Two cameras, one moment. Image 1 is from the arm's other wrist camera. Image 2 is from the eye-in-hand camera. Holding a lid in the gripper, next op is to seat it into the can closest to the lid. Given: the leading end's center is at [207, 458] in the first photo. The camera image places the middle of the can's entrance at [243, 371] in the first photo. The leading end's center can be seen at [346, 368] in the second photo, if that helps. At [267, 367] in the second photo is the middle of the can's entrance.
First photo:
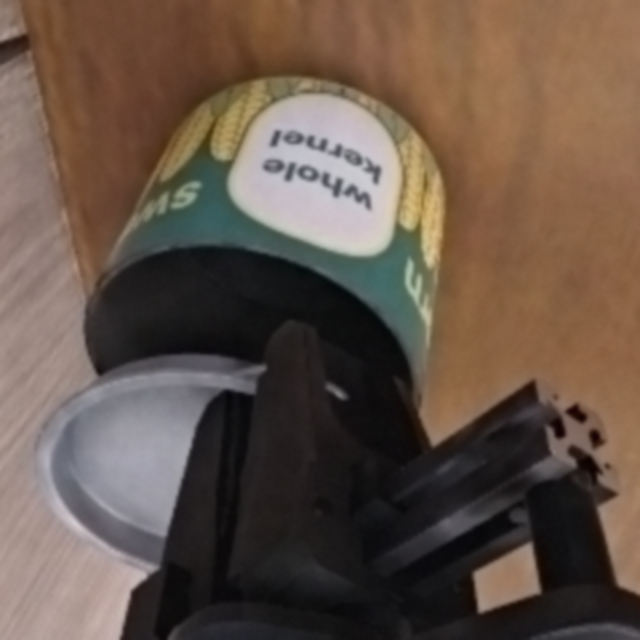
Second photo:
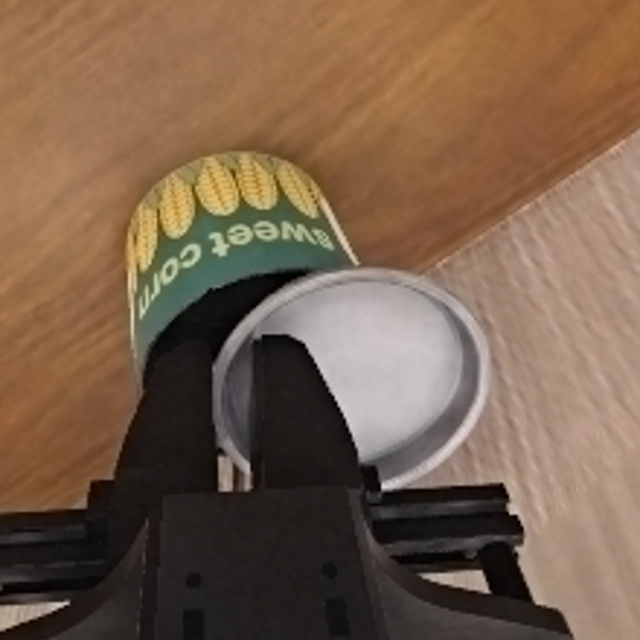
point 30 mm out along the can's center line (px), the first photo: [201, 504]
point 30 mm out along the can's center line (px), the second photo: [298, 473]
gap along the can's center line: 0.009 m
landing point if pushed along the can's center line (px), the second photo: [335, 341]
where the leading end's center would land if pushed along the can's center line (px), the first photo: [219, 422]
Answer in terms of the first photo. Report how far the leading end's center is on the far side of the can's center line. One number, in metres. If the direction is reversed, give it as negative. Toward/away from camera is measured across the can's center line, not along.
0.018
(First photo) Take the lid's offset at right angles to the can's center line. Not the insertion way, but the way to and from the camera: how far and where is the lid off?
18 mm too far from the camera
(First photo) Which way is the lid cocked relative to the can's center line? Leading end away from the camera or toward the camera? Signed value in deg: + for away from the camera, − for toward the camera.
4.7
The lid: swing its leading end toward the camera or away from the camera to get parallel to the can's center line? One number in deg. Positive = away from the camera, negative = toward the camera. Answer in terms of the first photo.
-4.7
